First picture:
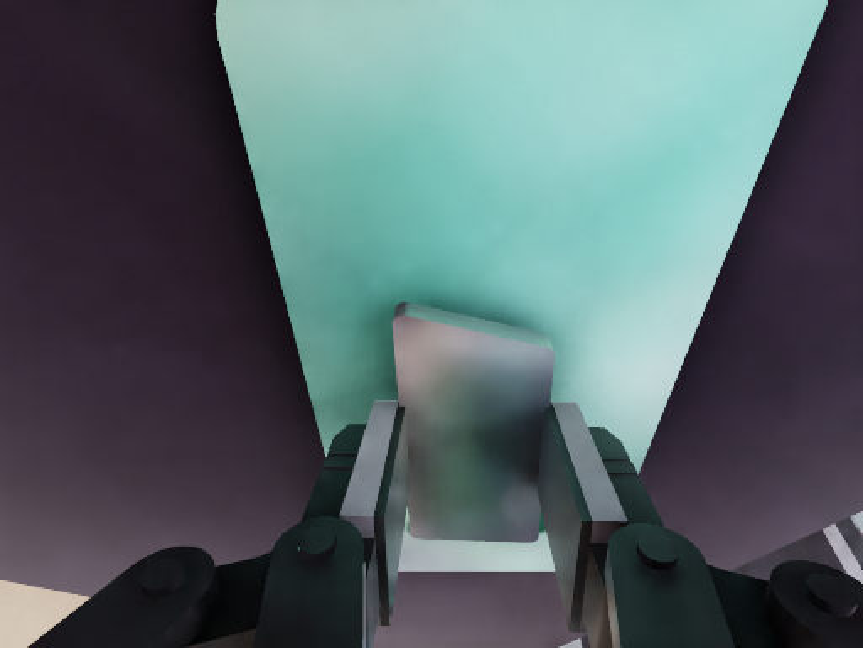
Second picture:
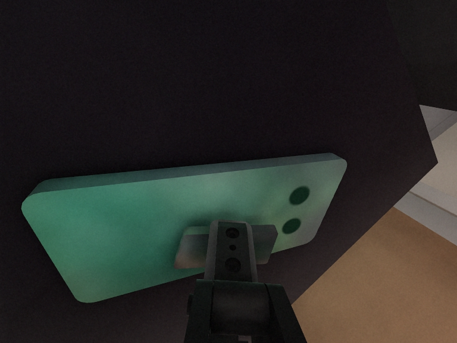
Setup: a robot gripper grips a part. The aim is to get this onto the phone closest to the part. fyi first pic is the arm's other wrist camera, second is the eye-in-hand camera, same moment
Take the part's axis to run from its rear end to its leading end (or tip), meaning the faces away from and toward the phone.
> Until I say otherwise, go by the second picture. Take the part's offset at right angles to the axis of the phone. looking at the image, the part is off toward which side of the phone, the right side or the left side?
the left side
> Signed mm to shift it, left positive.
-4 mm
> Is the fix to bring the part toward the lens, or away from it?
Toward the lens, 3 mm.
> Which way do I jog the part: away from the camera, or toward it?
toward
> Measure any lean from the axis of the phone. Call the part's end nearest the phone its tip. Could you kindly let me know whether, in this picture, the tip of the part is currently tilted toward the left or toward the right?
The tip is tilted toward the right.
